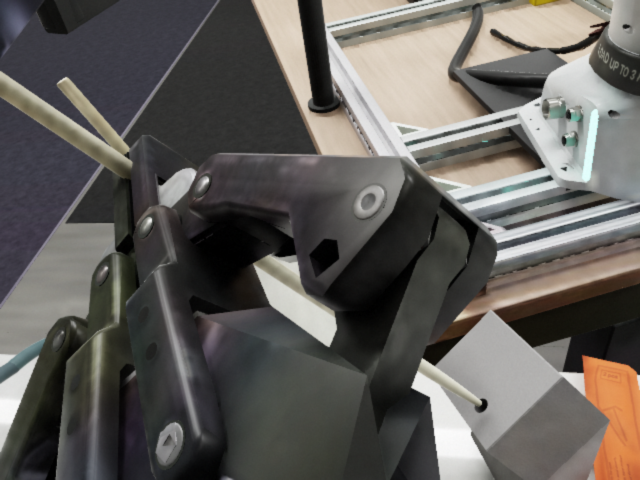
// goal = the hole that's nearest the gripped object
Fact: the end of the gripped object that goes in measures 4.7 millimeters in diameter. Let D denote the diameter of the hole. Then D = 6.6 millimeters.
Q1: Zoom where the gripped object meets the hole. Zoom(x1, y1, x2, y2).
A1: zoom(430, 350, 530, 450)
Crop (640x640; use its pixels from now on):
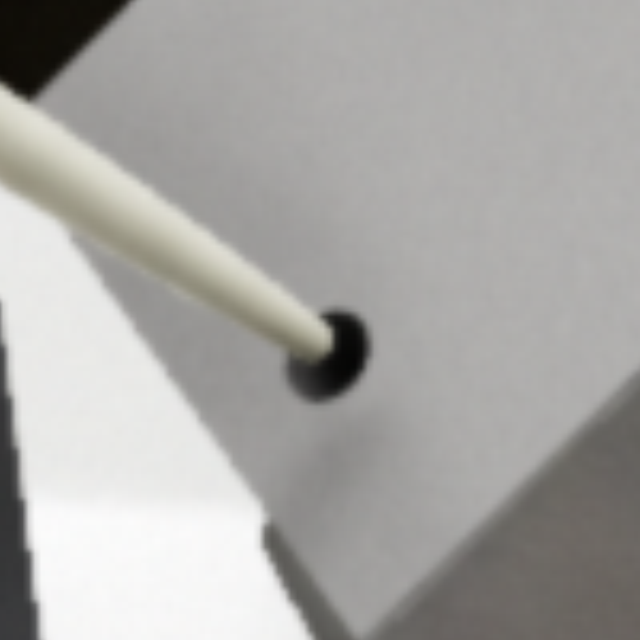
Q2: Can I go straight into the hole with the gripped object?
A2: No. Swing the gripped object's rear end 3° up in the image and 6° away from the camera, pivoting on its leading end. Move the gripped object 0.39 cm away from the camera. Then slide it straight in.
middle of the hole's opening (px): [327, 356]
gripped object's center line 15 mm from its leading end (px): [181, 253]
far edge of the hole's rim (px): [297, 332]
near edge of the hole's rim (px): [357, 380]
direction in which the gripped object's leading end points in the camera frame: [0.70, 0.52, 0.49]
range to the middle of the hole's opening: 26.1 cm
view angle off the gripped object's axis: 39°
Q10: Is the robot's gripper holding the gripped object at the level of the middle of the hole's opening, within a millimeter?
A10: no
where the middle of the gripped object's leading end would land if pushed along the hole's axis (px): [364, 382]
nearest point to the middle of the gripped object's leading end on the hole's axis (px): [281, 319]
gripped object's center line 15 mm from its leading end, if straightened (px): [176, 230]
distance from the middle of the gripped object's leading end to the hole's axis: 0.39 cm
